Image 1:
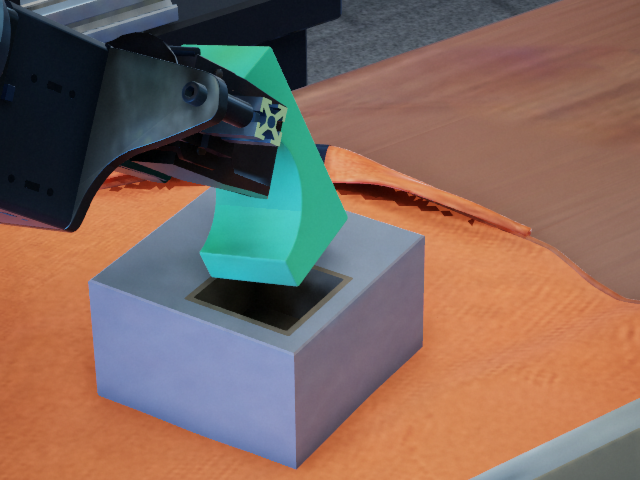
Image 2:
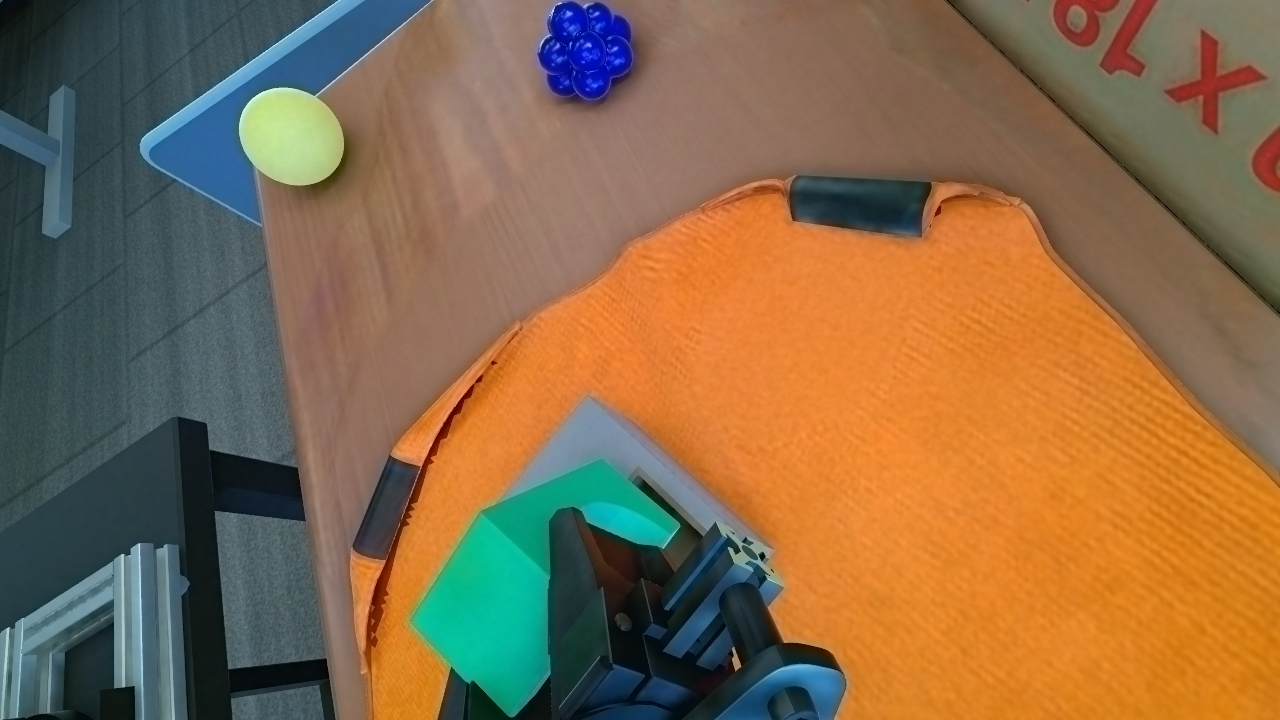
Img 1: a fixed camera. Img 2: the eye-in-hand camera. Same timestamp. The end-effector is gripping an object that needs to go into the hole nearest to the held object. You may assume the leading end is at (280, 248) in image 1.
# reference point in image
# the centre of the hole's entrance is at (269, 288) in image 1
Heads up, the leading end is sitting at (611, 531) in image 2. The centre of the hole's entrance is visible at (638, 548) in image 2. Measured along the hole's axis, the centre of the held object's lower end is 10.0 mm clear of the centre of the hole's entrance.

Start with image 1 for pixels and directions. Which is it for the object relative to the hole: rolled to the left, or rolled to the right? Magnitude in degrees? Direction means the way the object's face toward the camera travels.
0 degrees
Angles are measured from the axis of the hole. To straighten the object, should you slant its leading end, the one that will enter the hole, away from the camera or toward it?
toward
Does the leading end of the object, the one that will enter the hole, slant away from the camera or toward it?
away
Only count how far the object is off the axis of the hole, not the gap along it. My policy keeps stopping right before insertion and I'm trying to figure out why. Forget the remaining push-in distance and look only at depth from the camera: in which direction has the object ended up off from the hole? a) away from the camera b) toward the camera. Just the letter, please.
a
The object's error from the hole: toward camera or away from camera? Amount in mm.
Away from camera, 4.8 mm.
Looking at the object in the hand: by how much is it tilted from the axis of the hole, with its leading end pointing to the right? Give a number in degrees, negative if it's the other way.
20
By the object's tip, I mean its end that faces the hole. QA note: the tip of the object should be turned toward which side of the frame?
Left
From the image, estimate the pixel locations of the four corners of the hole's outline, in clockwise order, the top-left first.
(193, 297), (252, 248), (344, 279), (286, 331)
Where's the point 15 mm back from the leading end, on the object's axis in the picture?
(260, 207)
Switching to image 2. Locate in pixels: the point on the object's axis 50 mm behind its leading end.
(519, 598)
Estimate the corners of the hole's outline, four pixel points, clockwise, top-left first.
(638, 474), (709, 542), (639, 627), (572, 553)
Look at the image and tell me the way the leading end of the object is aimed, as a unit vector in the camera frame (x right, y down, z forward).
[0.34, -0.03, 0.94]
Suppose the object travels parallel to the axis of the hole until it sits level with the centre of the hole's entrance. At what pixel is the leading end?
(625, 533)
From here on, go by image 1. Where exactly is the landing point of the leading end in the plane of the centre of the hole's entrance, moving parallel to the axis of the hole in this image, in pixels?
(281, 278)
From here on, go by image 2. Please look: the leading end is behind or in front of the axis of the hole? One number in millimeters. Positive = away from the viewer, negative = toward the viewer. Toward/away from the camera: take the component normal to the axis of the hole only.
4.8
